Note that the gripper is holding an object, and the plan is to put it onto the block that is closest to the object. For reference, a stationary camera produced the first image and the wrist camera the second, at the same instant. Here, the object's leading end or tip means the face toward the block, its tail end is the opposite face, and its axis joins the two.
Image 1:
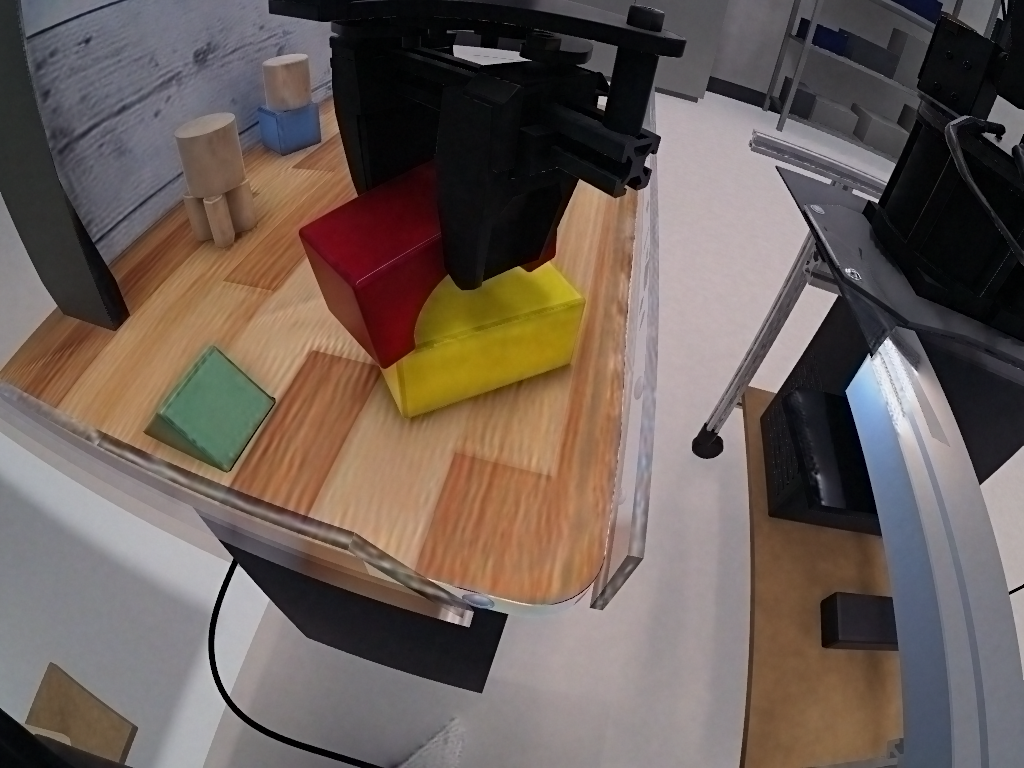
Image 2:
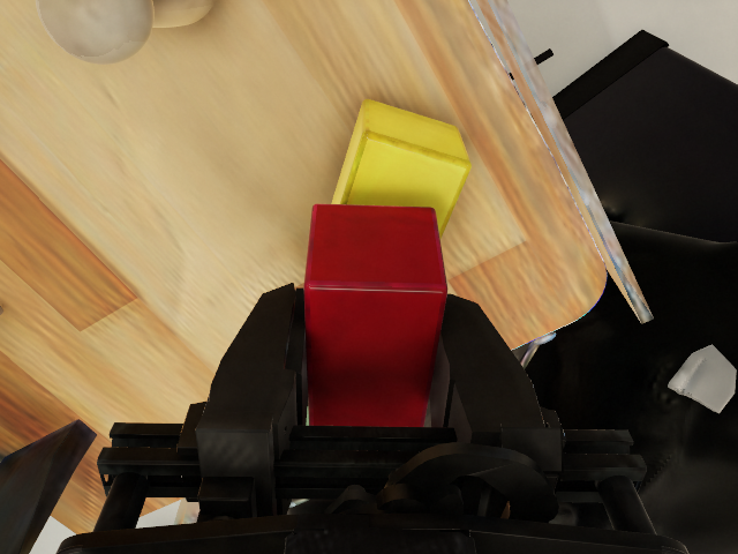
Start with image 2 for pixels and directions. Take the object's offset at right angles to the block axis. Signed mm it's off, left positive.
3.9 mm
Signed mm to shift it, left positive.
-3.9 mm
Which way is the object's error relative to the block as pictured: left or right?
Left
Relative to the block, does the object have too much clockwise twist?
No.
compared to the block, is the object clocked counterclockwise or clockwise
counterclockwise
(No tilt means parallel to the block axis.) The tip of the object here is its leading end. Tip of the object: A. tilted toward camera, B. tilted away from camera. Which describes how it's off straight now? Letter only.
A
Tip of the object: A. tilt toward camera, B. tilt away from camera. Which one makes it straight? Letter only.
B
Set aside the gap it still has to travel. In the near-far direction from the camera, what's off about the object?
It's too far from the camera.
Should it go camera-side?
Yes.
